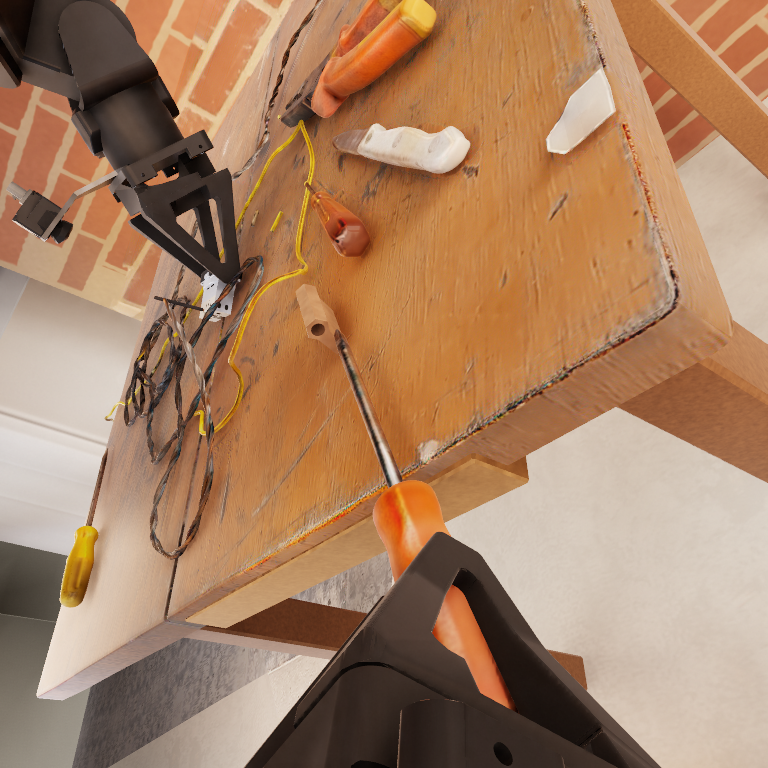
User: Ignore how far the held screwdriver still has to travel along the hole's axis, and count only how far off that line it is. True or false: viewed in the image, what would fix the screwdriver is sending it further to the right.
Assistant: False
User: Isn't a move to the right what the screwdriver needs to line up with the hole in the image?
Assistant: No
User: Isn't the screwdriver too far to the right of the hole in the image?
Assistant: Yes
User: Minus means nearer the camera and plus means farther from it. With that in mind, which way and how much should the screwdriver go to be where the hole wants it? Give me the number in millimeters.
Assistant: +3.4 mm
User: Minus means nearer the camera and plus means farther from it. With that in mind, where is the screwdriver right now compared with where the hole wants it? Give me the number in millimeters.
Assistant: -3.4 mm
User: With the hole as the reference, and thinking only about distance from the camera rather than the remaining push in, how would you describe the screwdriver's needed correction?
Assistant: Further from the camera
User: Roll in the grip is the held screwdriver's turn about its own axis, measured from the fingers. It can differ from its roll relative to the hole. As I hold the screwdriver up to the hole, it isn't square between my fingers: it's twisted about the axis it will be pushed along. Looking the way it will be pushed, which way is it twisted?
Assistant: Clockwise
